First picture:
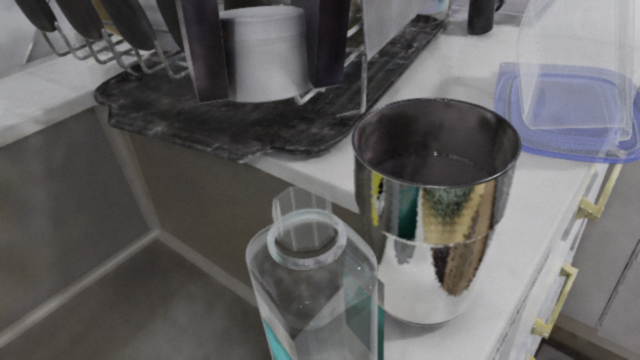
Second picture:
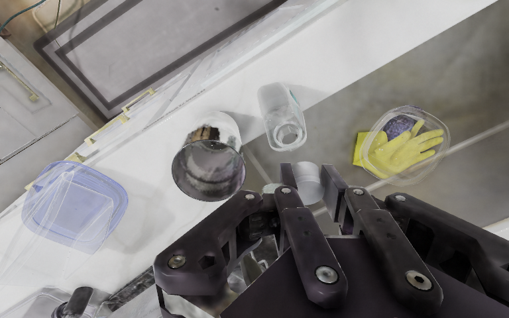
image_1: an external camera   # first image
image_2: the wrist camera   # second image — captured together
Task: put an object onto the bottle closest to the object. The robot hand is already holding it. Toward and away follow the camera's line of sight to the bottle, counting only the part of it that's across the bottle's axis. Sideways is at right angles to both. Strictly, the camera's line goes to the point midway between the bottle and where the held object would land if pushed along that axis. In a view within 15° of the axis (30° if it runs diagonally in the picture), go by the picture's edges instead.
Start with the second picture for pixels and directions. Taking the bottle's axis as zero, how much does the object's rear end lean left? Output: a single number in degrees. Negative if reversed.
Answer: 8
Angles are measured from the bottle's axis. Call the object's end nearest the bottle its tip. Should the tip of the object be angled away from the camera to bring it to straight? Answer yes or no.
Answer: yes
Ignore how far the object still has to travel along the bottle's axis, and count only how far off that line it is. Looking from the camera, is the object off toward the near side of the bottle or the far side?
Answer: Far side
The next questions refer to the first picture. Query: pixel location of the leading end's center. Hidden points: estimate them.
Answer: (266, 89)
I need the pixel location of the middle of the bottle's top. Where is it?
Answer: (301, 203)
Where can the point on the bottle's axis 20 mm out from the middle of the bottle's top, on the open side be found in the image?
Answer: (293, 144)
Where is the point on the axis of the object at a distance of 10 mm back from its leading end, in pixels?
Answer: (261, 49)
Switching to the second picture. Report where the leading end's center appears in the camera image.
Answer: (302, 173)
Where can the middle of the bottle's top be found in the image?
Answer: (290, 141)
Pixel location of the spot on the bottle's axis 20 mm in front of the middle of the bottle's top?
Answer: (296, 153)
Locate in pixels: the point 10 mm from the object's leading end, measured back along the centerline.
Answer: (304, 183)
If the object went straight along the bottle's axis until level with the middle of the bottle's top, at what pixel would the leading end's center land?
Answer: (293, 151)
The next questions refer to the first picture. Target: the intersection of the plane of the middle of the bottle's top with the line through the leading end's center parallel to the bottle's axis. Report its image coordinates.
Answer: (283, 188)
